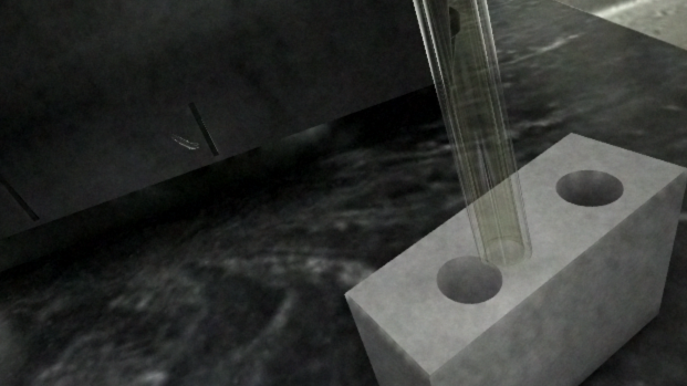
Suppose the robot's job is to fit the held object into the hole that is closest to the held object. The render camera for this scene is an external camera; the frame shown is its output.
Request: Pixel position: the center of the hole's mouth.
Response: (468, 278)
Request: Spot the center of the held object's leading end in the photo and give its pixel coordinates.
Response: (504, 252)
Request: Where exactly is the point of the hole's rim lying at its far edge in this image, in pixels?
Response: (466, 255)
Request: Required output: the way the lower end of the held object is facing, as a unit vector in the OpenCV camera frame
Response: [0.38, 0.81, 0.45]
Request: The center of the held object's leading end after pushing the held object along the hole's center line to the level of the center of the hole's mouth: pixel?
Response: (505, 265)
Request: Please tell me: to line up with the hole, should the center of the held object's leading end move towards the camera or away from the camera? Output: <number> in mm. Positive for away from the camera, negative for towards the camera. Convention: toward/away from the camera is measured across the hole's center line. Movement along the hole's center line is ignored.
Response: -3.3
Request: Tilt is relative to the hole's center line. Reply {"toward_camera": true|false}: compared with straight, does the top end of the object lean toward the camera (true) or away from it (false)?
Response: {"toward_camera": false}
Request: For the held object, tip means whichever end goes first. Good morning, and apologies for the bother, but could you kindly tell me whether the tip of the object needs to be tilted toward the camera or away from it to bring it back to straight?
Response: Away
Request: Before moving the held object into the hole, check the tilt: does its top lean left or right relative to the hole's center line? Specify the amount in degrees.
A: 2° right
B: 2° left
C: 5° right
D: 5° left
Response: D
